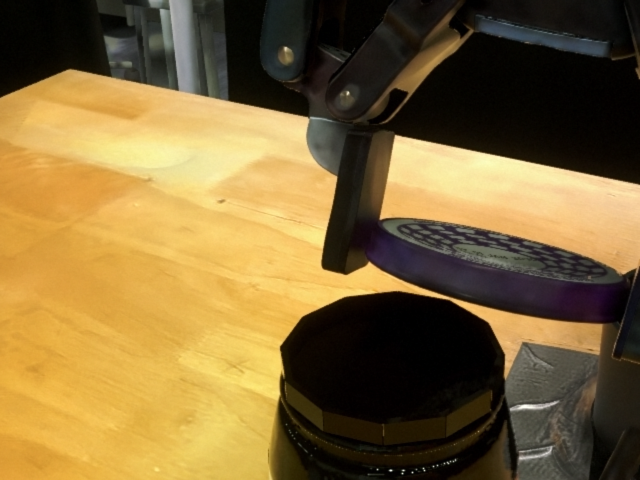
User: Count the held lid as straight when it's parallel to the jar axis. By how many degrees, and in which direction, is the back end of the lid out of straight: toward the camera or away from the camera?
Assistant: 20.7°, away from the camera
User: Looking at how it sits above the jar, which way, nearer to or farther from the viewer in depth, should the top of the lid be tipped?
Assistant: Toward the viewer
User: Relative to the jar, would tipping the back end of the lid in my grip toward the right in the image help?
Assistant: No
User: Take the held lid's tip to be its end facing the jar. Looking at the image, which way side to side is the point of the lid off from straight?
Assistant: Left
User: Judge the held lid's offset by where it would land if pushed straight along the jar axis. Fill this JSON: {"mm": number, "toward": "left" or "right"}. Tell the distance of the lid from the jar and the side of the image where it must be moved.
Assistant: {"mm": 26.2, "toward": "left"}
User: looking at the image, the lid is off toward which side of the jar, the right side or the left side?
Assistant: the right side
